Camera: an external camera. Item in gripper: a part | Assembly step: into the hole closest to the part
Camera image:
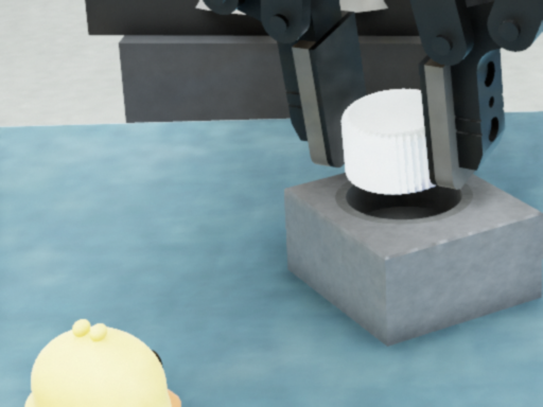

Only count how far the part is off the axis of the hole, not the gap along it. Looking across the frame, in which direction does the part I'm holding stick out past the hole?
To the left.
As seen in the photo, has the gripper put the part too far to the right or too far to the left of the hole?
It has put it too far to the left.
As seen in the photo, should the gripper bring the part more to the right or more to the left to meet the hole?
It should bring it more to the right.
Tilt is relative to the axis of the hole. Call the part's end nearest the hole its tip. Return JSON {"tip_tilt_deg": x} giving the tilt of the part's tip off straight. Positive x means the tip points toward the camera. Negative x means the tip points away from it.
{"tip_tilt_deg": -6}
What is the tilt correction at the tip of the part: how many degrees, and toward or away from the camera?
6° toward the camera
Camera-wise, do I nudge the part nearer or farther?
nearer
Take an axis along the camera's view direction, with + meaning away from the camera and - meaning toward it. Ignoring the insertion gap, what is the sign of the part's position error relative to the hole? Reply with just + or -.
+
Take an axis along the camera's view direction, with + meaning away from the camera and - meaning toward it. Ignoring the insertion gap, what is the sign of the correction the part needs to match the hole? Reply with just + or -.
-
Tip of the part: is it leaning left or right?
Right.
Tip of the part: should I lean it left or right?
Left.
